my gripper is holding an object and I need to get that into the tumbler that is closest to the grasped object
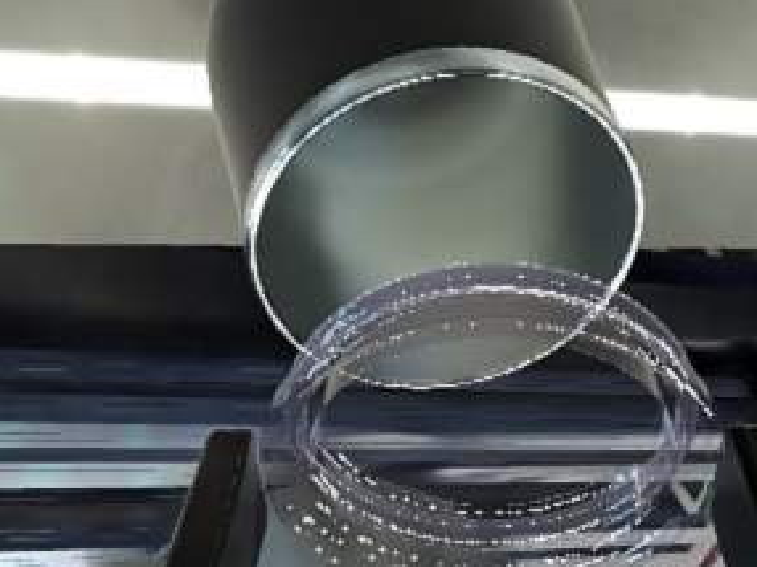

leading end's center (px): (493, 406)
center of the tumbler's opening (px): (455, 251)
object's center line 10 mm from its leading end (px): (494, 450)
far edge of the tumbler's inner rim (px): (491, 374)
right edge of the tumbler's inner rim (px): (636, 198)
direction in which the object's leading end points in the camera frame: [-0.05, -0.74, 0.67]
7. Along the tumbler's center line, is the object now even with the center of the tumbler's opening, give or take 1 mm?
no
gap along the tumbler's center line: 33.6 mm
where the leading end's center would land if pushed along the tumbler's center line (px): (457, 285)
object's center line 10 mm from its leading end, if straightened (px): (506, 448)
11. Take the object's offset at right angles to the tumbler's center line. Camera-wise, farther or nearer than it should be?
Farther
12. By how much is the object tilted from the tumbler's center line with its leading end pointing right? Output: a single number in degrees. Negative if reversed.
12
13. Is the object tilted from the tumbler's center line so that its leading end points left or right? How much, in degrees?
12° right
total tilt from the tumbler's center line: 12°
